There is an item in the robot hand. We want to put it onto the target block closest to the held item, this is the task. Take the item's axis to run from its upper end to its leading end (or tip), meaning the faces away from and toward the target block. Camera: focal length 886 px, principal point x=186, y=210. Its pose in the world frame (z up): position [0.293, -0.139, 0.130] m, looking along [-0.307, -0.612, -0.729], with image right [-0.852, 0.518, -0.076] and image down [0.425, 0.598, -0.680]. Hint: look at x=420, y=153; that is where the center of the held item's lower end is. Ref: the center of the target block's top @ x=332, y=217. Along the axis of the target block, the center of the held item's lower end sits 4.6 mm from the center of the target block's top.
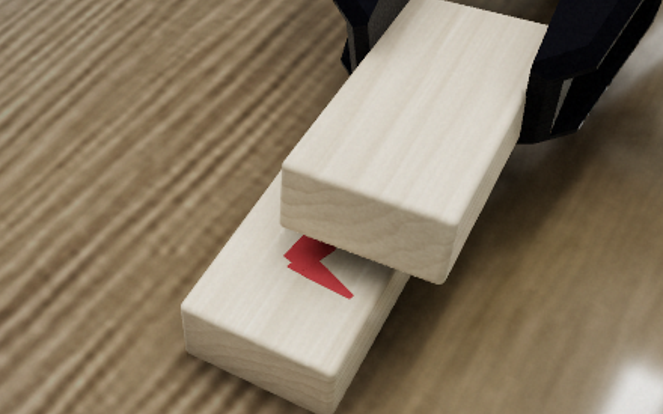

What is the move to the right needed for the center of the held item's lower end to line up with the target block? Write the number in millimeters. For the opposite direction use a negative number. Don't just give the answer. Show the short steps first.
Leading end at x=420, y=153, target block at x=332, y=217
Gap along the axis ≈ 4.6 mm
Pushed straight on, it lands at x=417, y=172
Its miss has a component of 79.8 px to the right
Scale that way ≈ 5.77 px/mm
Offset = 79.8 / 5.77 = 13.8 mm
So: -13.8
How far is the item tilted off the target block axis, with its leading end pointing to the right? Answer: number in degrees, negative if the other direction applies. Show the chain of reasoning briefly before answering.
Leading end at x=420, y=153
10 mm back along its center line: x=429, y=108
If it were straight, that would be at x=427, y=110
The difference has a component of 1.3 px to the right
At about 6.12 px/mm, that's 1.3 / 6.12 = 0.2 mm
Its upper end leans asin(0.2 / 10) = 1° that way, so its leading end points to the left
So: -1
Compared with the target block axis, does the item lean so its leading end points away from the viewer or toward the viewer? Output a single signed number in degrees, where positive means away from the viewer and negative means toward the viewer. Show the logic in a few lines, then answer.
If it were straight, the item would be seen about 47° from end-on
It's seen about 51° from end-on
Its upper end leans 51 - 47 = 4° away from the viewer, so its leading end points toward the viewer
So: -4
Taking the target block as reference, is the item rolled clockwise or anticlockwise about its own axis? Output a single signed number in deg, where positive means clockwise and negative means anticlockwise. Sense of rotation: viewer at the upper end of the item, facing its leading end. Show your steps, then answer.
Across its leading end, its midline runs from x=347, y=130 to x=499, y=178
Matched to the target block, that would run from x=348, y=130 to x=498, y=178
So it's rolled about 1° anticlockwise
So: -1
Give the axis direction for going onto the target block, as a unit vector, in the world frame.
[0.00, 0.00, -1.00]
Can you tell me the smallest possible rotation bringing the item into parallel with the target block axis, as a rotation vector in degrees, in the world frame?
[-2, 4, 0]
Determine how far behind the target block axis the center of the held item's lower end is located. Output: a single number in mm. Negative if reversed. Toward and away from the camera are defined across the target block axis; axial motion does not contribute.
13.3
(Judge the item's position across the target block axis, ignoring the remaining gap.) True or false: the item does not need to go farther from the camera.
True
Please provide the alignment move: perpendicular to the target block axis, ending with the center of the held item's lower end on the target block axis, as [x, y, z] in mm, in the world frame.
[19.2, -0.1, 0.0]
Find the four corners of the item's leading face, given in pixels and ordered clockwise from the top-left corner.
x=404, y=52, x=544, y=89, x=442, y=289, x=276, y=227
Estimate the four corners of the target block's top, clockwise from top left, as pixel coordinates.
x=330, y=97, x=469, y=141, x=334, y=376, x=175, y=304
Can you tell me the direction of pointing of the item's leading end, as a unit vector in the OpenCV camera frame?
[0.04, 0.73, 0.69]
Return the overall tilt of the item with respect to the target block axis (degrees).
4
